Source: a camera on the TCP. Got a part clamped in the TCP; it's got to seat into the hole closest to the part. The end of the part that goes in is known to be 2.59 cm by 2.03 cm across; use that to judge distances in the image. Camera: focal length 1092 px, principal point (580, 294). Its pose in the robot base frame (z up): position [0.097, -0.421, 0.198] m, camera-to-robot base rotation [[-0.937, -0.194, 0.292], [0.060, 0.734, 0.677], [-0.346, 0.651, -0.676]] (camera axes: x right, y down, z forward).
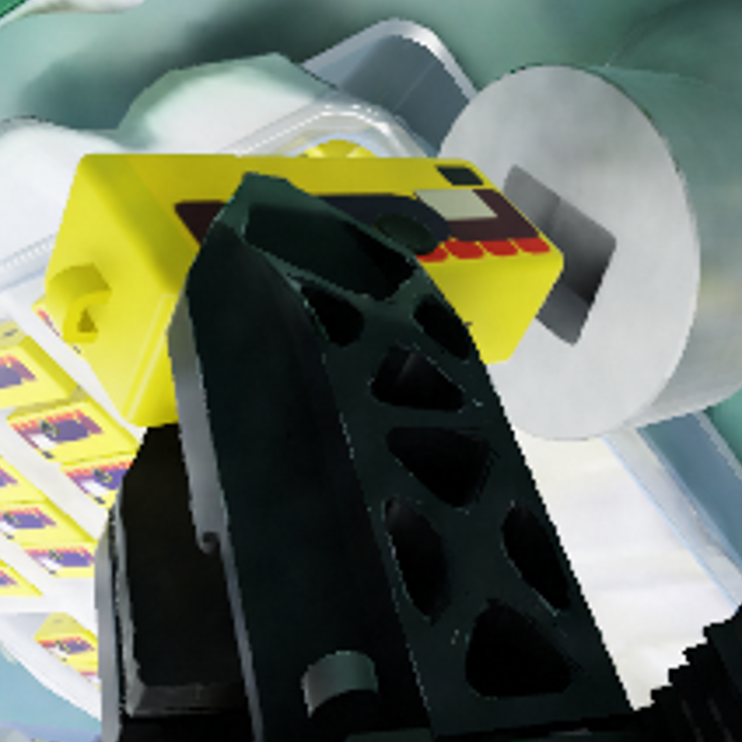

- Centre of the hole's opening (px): (542, 254)
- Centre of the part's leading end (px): (492, 258)
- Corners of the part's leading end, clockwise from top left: (471, 155), (573, 260), (514, 363), (421, 257)
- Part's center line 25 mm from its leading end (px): (360, 269)
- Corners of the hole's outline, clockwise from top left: (511, 161), (619, 238), (574, 351), (474, 269)
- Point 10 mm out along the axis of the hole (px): (499, 258)
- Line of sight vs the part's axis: 45 degrees
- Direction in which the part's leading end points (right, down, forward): [0.65, -0.08, 0.76]
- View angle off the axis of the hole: 44 degrees
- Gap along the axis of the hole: 17.6 mm
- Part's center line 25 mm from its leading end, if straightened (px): (357, 270)
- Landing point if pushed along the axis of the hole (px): (571, 252)
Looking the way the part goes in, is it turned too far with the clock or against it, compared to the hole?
With it
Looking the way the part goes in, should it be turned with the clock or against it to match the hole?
Against it
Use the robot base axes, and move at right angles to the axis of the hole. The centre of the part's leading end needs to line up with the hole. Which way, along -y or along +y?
+y
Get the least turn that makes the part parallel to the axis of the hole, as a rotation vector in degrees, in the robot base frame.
[-1, 1, 1]
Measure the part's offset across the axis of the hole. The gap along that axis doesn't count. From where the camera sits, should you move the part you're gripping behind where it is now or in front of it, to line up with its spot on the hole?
Behind
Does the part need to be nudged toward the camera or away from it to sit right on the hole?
Away from it
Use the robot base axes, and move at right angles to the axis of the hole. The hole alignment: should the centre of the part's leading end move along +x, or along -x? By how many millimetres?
5.7 mm +x
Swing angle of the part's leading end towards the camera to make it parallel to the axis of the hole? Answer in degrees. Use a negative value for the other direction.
+1
